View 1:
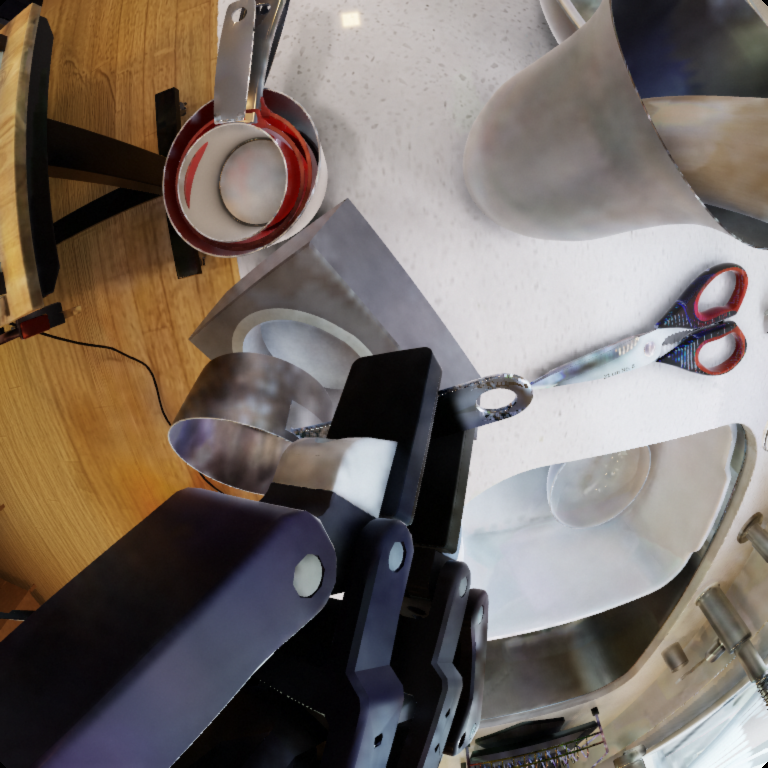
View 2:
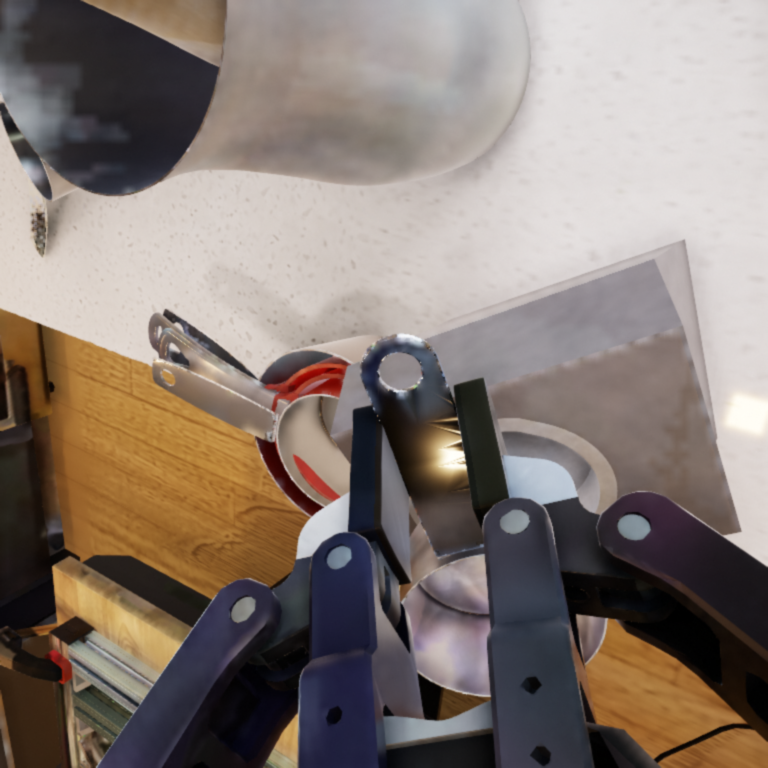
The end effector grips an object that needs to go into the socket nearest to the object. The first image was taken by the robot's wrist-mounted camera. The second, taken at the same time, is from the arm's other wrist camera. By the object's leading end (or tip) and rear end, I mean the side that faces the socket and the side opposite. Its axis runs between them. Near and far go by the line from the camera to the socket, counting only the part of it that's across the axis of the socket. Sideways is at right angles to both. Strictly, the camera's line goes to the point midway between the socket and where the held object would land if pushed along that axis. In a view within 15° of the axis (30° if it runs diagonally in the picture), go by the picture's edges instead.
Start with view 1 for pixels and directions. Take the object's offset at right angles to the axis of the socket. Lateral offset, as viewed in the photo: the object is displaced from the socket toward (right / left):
Left
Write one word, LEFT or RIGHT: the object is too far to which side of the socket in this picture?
LEFT
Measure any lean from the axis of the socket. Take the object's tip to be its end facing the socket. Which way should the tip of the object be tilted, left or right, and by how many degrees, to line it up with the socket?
Right, 9.0 degrees
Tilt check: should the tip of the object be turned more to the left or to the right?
right
